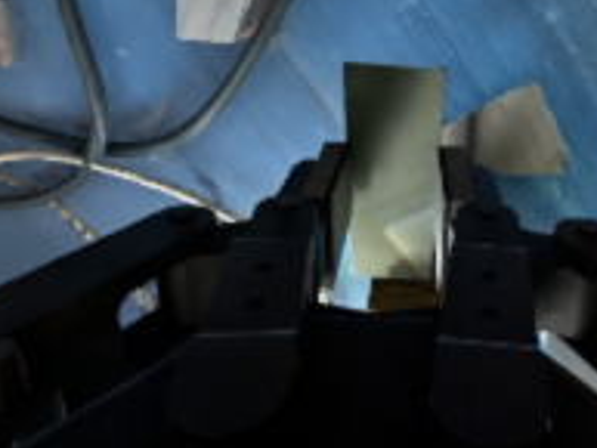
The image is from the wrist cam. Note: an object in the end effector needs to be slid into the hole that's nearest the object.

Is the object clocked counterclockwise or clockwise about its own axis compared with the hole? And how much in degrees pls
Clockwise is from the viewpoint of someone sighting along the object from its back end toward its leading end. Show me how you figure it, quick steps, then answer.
Across its leading end, its midline runs from (351, 275) to (429, 280)
Matched to the hole, that would run from (351, 276) to (429, 280)
So it's rolled about 1° clockwise
Answer: 1° clockwise
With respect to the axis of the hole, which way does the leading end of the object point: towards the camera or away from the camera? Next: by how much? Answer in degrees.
12° away
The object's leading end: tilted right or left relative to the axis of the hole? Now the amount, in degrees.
1° left
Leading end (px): (390, 278)
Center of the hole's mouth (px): (428, 290)
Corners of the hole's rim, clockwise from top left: (385, 287), (471, 290), (471, 294), (385, 290)
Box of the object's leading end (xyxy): [351, 274, 429, 282]
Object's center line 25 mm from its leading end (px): (392, 212)
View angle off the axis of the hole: 56°
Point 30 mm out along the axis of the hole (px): (432, 199)
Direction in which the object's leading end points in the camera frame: [-0.03, 0.85, 0.52]
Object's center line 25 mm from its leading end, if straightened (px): (392, 203)
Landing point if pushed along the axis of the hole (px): (390, 284)
